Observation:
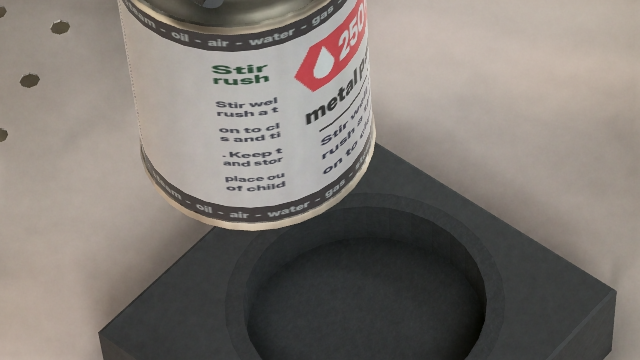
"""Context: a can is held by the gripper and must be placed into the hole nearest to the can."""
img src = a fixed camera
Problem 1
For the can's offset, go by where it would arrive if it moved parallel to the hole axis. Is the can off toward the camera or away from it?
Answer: away
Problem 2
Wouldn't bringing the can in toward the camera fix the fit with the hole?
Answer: Yes
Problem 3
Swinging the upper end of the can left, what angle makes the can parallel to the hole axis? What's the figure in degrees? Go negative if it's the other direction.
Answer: -0.4
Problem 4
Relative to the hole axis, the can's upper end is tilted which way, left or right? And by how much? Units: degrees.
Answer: 0.4 deg left
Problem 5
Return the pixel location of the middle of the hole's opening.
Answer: (364, 301)
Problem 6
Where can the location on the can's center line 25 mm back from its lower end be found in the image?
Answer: (251, 78)
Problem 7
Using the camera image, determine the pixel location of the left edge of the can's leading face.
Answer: (139, 147)
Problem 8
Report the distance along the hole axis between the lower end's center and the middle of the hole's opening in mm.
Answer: 59.9 mm
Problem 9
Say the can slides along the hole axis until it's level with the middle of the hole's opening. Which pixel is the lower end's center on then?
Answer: (270, 269)
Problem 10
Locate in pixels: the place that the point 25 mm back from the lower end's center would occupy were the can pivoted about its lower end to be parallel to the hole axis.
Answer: (251, 78)
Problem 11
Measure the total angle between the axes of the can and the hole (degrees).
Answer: 0.4
